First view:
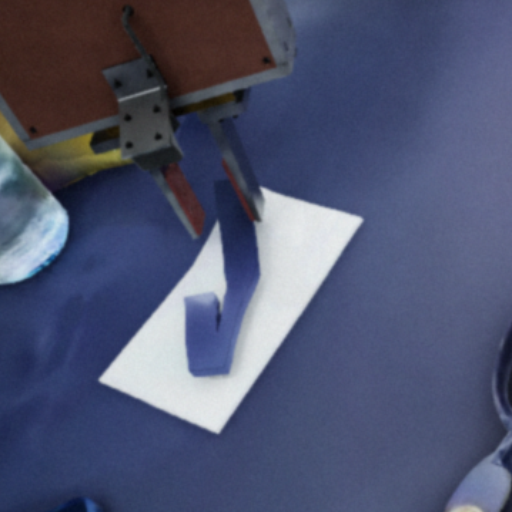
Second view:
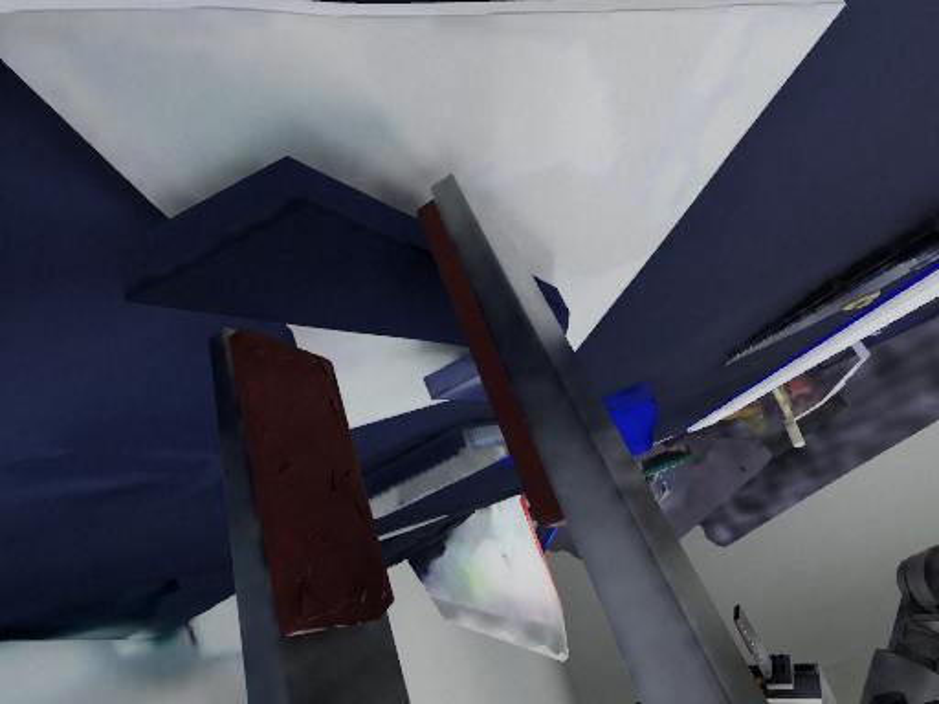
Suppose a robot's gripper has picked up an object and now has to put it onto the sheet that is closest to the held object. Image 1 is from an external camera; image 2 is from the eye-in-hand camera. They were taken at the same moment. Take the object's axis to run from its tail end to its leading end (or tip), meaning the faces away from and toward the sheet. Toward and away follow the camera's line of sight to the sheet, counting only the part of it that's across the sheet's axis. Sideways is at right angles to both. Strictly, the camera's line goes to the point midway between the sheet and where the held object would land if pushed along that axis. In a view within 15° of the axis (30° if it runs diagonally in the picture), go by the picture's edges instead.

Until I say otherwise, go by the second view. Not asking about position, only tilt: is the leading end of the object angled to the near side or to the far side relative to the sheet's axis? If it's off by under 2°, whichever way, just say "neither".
neither
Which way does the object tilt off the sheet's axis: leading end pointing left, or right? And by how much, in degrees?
left, 3°
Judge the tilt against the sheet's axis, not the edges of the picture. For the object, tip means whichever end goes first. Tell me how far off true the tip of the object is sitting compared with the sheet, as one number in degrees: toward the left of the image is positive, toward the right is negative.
3°
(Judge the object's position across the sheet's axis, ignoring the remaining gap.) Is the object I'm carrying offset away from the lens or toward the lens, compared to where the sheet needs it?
It's offset toward the lens.
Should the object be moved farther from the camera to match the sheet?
Yes
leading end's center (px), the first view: [228, 273]
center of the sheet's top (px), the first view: [230, 292]
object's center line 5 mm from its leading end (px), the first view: [224, 267]
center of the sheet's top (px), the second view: [466, 306]
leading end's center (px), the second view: [470, 324]
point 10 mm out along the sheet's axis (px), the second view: [479, 342]
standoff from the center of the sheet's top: 7.9 mm
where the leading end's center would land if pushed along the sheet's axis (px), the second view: [459, 294]
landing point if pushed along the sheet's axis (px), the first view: [234, 281]
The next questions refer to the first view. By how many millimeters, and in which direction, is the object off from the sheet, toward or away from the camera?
6.0 mm away from the camera
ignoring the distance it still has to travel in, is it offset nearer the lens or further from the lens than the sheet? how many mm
further from the lens, 6.0 mm
